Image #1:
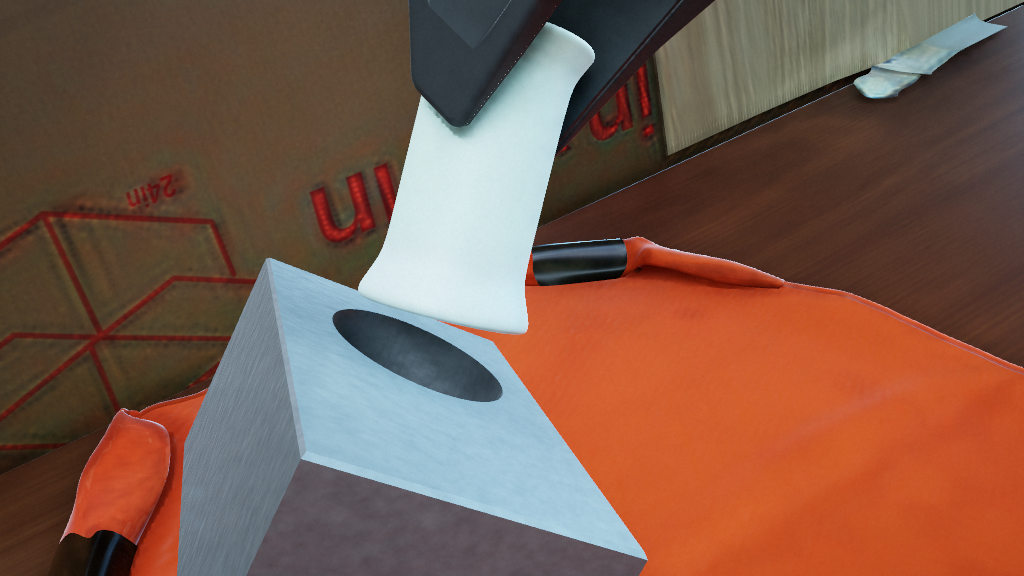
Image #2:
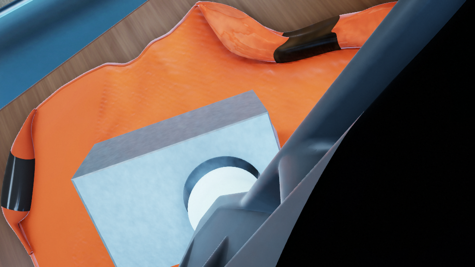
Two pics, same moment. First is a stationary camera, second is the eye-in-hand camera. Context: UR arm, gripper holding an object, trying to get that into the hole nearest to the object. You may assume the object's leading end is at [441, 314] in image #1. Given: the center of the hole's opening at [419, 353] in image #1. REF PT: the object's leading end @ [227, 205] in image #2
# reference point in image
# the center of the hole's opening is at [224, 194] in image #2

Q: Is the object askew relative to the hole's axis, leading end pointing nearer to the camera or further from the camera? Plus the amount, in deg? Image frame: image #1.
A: Nearer, 9°

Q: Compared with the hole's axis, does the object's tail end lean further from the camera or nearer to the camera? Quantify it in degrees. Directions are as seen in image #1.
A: Further, 9°

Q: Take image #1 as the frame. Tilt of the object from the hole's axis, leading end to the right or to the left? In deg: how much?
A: Right, 12°

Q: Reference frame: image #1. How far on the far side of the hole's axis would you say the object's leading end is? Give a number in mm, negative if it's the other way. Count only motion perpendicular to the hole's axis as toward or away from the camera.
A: 0.3

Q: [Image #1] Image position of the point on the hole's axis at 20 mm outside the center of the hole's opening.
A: [469, 249]

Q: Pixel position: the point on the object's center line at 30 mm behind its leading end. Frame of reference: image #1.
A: [484, 142]

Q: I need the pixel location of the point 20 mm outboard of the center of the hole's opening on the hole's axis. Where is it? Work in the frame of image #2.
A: [229, 220]

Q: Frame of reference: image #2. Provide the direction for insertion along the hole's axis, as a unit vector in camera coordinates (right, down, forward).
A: [-0.11, -0.30, 0.95]

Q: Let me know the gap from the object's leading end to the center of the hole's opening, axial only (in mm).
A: 7.8 mm

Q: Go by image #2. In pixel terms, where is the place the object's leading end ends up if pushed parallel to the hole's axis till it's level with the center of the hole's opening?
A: [225, 196]

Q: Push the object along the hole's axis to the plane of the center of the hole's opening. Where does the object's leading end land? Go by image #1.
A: [422, 354]

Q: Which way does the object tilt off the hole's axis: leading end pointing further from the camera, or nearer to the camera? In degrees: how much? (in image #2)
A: Further, 10°

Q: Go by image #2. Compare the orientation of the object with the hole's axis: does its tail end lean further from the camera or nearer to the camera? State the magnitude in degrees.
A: Nearer, 10°
